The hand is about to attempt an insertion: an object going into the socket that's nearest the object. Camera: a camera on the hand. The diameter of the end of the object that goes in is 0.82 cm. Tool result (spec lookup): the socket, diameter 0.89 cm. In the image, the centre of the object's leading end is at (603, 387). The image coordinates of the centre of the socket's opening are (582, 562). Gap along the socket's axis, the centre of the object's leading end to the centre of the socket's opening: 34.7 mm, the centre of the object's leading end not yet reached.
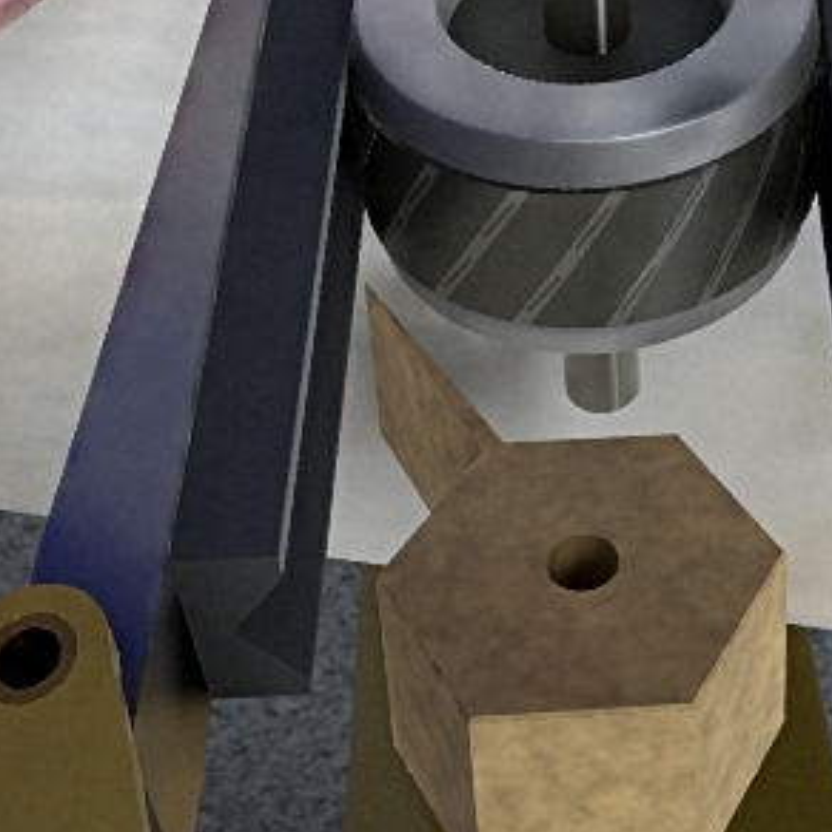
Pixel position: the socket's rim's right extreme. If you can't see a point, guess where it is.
(619, 559)
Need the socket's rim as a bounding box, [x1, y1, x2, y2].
[545, 534, 619, 591]
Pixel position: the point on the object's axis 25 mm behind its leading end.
(595, 219)
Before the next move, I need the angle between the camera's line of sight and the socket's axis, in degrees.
44
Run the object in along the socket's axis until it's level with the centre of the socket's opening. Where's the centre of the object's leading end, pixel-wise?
(611, 619)
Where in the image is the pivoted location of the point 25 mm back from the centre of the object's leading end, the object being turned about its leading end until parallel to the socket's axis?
(595, 198)
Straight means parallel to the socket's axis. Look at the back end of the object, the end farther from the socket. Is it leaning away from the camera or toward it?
Toward it
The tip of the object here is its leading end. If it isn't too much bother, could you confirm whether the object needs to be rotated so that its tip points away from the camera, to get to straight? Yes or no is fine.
No
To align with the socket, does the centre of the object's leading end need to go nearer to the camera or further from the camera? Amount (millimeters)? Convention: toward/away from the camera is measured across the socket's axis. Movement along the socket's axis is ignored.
8.9 mm further
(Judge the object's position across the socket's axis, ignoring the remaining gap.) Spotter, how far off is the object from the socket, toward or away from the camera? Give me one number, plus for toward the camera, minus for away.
+8.9 mm
